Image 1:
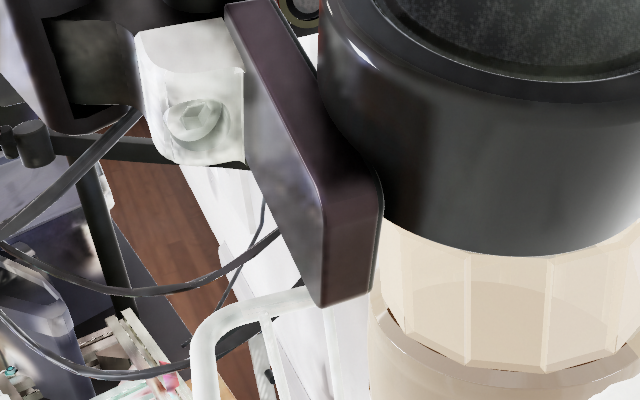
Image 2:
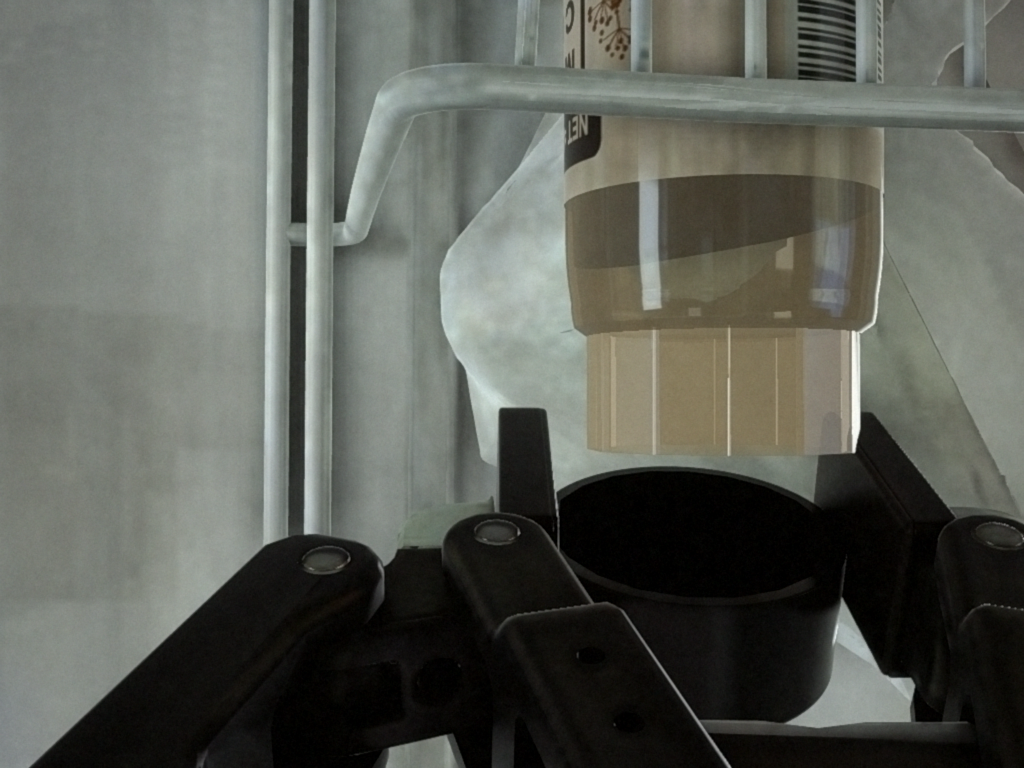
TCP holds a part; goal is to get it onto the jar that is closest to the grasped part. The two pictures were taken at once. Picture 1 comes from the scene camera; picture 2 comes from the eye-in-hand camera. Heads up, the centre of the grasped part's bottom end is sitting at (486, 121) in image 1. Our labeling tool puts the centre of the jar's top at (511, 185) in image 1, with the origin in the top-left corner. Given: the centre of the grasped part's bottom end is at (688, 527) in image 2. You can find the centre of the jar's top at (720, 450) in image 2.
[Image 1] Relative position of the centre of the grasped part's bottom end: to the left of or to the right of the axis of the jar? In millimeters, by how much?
Left, 3 mm
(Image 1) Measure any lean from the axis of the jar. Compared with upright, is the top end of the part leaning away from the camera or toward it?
toward
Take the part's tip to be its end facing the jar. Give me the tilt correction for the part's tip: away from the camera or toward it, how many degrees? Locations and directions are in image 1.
Toward the camera, 16°
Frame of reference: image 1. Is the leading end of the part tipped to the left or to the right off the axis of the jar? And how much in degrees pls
Left, 11°
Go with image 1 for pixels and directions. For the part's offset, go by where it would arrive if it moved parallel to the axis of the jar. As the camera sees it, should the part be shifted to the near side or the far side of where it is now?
the far side
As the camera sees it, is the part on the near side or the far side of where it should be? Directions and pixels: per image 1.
the near side
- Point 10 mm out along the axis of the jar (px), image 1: (513, 118)
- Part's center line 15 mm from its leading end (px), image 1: (512, 22)
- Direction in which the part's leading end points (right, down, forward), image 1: [-0.03, 0.67, 0.75]
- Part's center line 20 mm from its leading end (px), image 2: (679, 648)
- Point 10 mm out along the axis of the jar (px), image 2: (720, 521)
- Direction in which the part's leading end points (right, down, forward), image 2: [0.01, -0.94, -0.34]
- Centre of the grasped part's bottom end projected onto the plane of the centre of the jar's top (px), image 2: (688, 450)
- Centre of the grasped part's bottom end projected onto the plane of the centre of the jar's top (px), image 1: (485, 195)
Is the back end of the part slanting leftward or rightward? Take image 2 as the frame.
It slants leftward.
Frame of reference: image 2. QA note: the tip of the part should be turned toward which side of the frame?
Left
